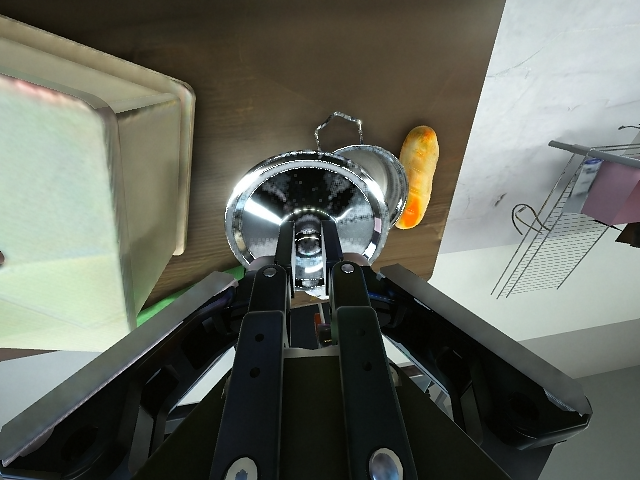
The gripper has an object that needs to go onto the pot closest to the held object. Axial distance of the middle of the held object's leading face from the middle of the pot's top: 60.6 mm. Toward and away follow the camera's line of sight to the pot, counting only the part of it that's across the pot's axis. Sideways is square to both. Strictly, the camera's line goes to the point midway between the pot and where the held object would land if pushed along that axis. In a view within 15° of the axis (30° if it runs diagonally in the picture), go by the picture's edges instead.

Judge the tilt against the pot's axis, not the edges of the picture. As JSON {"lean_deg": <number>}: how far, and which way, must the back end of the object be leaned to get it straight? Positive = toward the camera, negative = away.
{"lean_deg": -2}

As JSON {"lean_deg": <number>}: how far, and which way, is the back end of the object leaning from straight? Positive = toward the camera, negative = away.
{"lean_deg": 2}

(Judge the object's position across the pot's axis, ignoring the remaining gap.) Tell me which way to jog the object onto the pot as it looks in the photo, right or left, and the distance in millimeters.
Right, 39 millimeters

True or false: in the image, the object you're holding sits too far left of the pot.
True

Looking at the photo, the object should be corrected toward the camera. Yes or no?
No

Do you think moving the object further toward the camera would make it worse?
Yes

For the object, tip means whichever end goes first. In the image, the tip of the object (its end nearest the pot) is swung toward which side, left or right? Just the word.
right

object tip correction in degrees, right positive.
-5
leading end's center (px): [308, 232]
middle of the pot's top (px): [354, 203]
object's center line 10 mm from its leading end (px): [309, 241]
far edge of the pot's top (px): [368, 243]
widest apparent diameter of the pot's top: 116 px
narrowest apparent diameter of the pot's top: 97 px
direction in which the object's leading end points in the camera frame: [-0.06, -0.57, 0.82]
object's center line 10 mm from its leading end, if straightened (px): [310, 241]
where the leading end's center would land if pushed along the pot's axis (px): [300, 192]
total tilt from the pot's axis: 5°
